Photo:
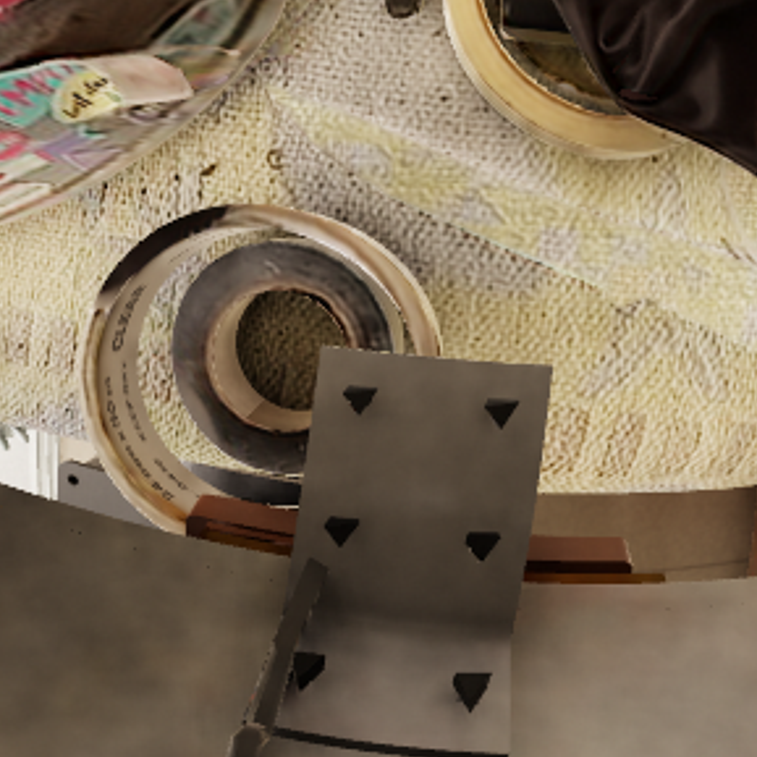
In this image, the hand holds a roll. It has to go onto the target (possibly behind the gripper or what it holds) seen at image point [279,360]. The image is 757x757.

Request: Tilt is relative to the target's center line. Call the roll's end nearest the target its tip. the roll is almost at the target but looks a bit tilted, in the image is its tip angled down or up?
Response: its tip is angled down.
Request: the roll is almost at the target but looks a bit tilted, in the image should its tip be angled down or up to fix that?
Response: its tip should be angled up.
